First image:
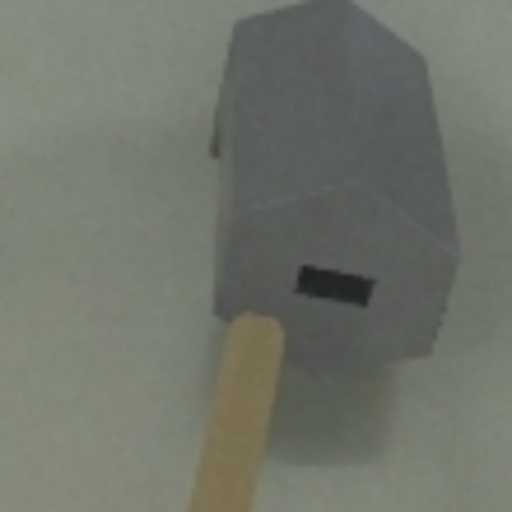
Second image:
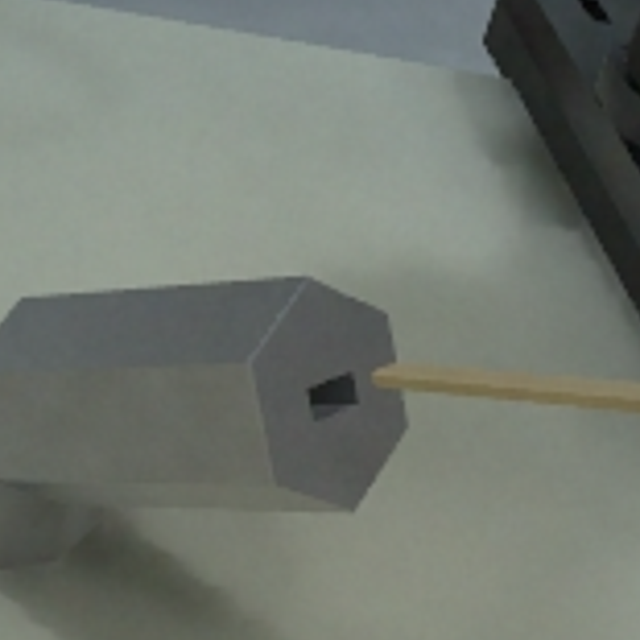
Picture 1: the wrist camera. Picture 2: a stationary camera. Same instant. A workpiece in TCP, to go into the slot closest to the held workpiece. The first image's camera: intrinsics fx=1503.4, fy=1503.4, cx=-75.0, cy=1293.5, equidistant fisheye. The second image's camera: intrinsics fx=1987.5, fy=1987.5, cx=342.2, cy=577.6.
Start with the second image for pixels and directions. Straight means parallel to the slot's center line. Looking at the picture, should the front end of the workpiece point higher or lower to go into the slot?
lower
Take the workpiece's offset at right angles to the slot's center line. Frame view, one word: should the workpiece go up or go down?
down
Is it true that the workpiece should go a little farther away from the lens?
Yes
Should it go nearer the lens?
No
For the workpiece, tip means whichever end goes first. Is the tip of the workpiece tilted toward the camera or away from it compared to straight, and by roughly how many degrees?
Away from the camera, 5.0°
